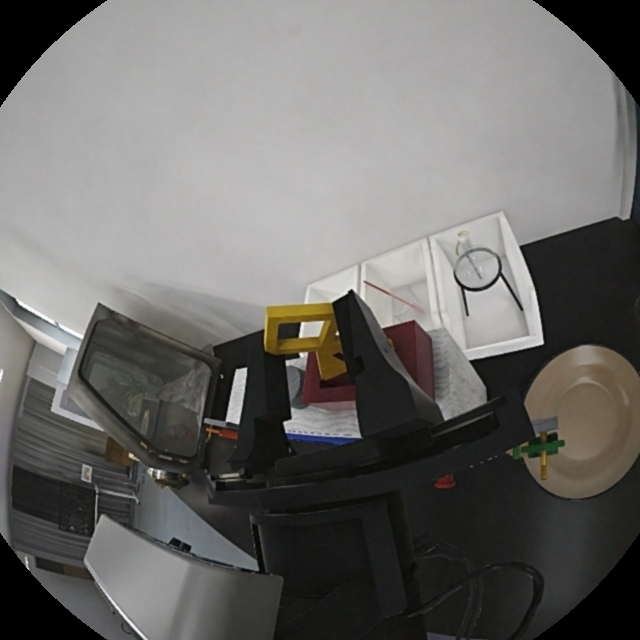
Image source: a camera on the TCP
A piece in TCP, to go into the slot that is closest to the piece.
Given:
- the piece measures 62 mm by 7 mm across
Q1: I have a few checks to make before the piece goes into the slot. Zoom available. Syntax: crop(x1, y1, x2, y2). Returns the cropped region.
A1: crop(150, 200, 460, 510)
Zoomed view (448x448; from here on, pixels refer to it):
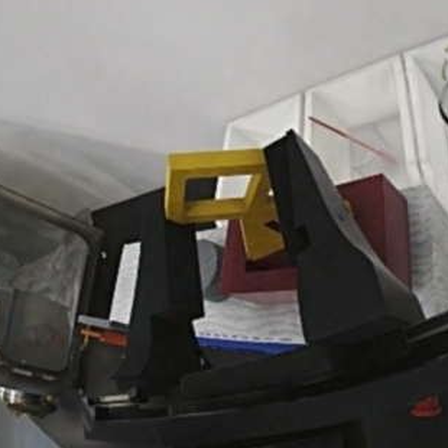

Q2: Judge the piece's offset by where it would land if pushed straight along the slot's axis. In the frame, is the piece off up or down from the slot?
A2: up

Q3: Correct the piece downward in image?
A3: Yes

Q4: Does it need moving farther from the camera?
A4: Yes.

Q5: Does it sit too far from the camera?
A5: No.

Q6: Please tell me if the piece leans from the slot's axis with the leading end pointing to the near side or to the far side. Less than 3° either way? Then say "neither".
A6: far side

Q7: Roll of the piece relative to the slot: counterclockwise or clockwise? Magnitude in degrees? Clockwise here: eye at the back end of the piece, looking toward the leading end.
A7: counterclockwise, 17.3°

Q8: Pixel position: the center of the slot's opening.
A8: (288, 261)

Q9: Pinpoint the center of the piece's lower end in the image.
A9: (300, 234)

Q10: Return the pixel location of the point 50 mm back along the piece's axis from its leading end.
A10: (249, 206)

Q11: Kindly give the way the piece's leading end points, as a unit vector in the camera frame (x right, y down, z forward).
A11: [0.55, 0.36, 0.75]

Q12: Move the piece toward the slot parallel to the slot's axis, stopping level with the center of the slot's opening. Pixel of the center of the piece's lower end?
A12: (305, 236)

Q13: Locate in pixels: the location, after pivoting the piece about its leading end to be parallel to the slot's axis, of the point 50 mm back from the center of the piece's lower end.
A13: (237, 200)

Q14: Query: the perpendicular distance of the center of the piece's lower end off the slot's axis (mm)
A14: 16 mm
